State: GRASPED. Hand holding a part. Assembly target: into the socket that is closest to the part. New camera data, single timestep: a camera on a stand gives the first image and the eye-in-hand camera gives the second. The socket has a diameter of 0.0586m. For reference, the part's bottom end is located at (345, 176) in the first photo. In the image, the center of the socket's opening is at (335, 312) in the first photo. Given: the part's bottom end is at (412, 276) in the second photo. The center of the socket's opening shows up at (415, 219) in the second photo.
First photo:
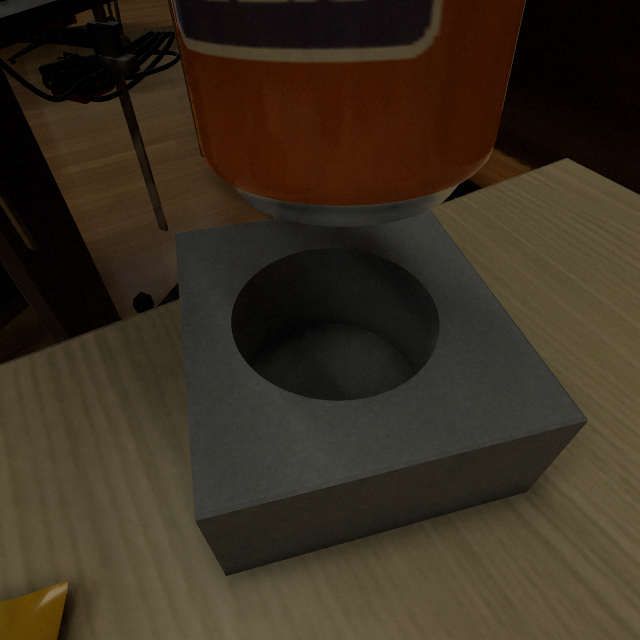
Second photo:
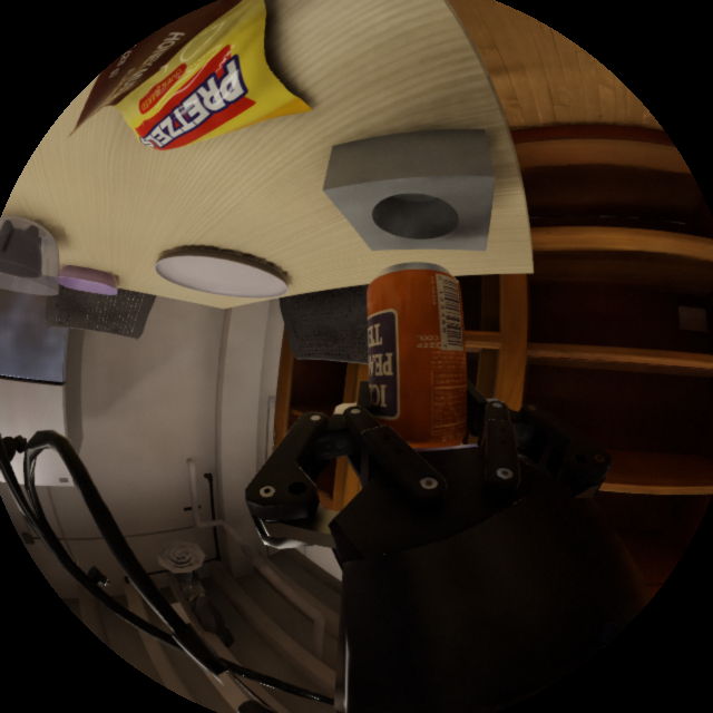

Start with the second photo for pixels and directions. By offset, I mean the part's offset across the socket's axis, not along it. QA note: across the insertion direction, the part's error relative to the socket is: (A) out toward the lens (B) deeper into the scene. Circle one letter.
B
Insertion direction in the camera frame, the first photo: [-0.01, 0.68, 0.73]
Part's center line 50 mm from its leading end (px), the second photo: (417, 356)
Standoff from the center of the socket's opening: 42.5 mm
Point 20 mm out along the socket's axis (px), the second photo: (414, 244)
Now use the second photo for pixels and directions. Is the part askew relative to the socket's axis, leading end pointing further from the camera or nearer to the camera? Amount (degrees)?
Further, 2°
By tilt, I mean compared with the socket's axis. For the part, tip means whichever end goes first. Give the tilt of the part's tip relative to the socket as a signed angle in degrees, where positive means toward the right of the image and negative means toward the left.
-7°
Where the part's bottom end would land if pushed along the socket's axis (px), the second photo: (415, 219)
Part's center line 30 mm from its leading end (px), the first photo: (346, 7)
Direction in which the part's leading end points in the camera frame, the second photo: [-0.01, -1.00, 0.08]
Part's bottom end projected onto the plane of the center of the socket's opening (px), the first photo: (338, 312)
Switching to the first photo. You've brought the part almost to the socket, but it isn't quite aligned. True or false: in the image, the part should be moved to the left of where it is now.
True
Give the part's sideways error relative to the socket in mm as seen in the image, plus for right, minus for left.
+0.9 mm
